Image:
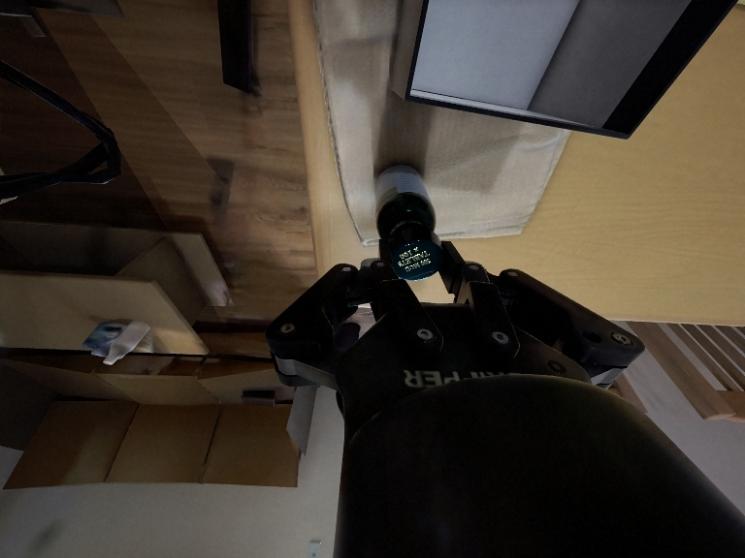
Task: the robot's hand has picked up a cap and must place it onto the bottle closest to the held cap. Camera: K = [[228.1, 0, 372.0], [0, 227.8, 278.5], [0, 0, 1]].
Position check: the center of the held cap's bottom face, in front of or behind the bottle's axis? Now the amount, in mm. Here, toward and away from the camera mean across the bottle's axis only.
3.4 mm behind
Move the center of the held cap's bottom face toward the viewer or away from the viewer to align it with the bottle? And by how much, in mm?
3.4 mm toward
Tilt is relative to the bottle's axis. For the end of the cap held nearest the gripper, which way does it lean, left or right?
left
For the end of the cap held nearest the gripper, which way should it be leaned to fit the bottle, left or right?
right
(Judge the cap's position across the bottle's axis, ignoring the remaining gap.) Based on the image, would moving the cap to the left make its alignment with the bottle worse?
No
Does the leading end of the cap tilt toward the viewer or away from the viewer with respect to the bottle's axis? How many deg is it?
5° toward
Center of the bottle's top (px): (409, 240)
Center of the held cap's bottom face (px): (413, 249)
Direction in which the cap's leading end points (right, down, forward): [0.03, -0.75, 0.66]
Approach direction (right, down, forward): [-0.01, -0.68, 0.73]
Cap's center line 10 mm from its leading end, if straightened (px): (415, 257)
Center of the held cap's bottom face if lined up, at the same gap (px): (410, 246)
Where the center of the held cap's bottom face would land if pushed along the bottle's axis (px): (412, 244)
